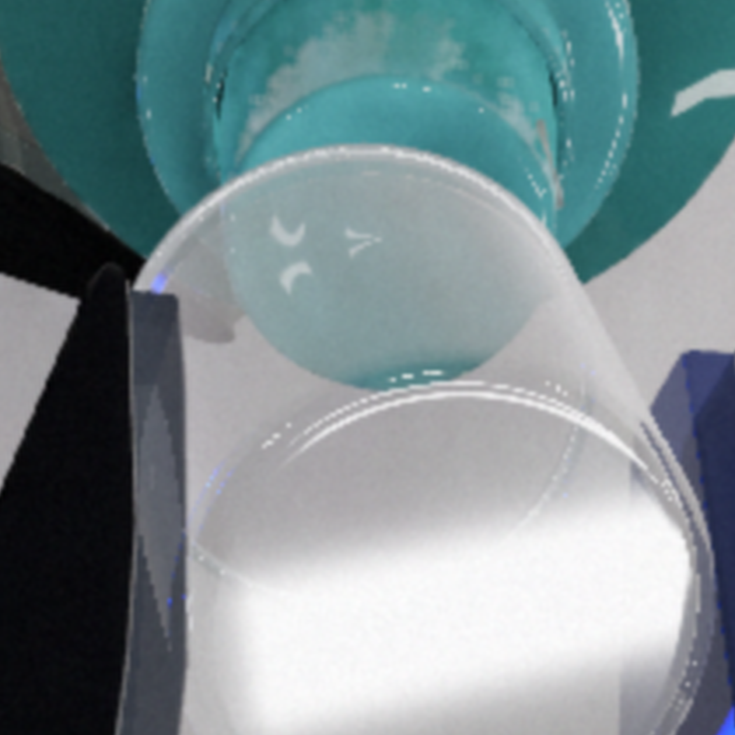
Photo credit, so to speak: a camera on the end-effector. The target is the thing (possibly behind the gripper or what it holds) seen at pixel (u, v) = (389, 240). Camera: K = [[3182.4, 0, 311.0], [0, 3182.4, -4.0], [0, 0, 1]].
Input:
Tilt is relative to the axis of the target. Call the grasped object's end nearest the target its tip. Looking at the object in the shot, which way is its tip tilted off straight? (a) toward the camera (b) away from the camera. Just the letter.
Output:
b

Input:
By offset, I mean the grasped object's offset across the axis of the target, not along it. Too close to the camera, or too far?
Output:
Too far.

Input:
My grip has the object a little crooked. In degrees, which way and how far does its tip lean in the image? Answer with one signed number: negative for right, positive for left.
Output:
8°

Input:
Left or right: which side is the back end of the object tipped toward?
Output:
Right

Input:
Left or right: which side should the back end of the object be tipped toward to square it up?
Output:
Left

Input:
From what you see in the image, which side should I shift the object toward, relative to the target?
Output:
The right
